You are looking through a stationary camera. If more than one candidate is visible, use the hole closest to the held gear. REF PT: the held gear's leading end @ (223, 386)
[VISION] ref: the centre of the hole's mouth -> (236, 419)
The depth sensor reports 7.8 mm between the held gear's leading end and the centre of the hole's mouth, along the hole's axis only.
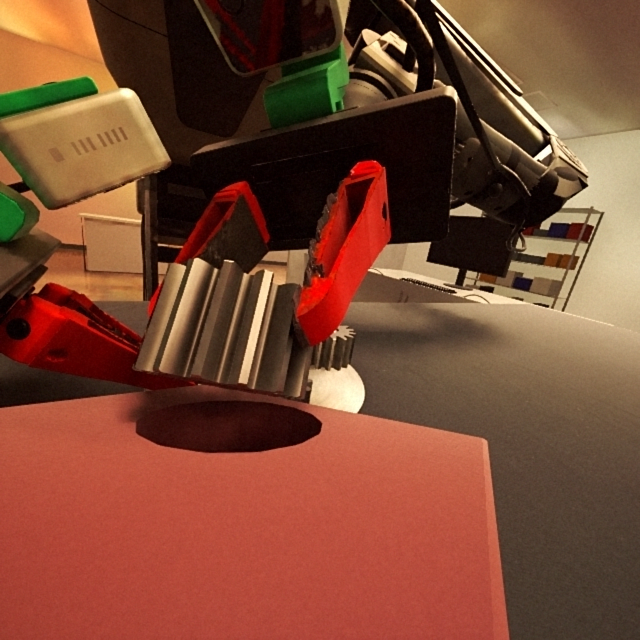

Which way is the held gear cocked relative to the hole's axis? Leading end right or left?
left

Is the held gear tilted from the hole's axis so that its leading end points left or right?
left

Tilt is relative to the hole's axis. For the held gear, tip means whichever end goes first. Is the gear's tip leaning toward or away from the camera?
It's leaning toward the camera.

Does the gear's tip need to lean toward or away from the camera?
It needs to lean away from the camera.

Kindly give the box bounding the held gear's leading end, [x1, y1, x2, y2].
[131, 368, 303, 399]

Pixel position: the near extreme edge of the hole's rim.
(236, 453)

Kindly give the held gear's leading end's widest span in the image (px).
174

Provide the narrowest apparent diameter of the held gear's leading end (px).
7

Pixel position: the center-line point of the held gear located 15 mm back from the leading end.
(237, 330)

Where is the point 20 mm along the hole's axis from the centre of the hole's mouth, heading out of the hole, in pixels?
(243, 340)

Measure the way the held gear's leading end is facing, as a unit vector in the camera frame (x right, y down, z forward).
[-0.16, 0.94, -0.30]

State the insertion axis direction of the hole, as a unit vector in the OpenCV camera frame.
[-0.08, 0.99, -0.07]

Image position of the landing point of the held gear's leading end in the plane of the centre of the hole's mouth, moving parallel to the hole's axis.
(220, 417)

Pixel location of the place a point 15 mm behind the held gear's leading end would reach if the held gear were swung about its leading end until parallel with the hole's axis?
(229, 328)
